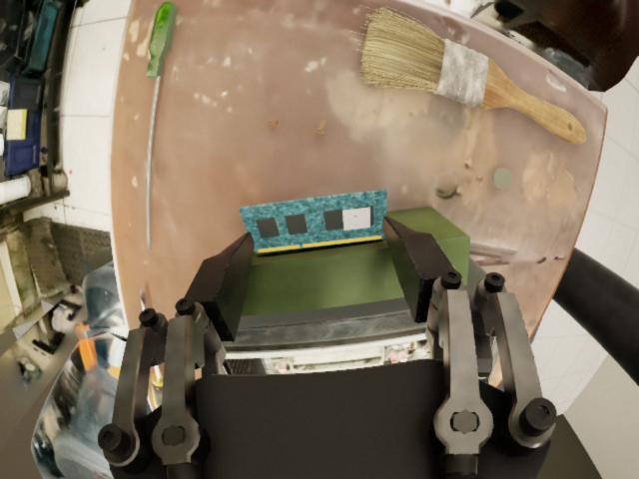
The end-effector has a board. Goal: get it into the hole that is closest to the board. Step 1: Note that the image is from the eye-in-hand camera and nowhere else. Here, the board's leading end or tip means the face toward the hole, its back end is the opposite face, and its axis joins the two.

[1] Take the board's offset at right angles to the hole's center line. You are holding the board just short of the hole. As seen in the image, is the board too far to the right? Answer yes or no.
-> No
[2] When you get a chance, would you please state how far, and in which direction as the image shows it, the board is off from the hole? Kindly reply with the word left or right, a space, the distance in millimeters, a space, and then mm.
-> left 0.8 mm
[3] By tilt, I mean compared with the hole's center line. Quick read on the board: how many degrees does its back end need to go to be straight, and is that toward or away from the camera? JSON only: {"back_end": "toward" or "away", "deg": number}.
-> {"back_end": "away", "deg": 23}
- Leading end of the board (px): [319, 245]
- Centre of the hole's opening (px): [321, 248]
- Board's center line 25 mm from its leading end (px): [313, 207]
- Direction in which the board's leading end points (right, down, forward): [0.12, 0.71, 0.69]
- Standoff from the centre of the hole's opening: 1.7 mm
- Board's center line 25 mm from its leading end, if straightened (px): [311, 198]
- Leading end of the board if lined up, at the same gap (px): [321, 245]
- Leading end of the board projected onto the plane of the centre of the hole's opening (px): [319, 248]
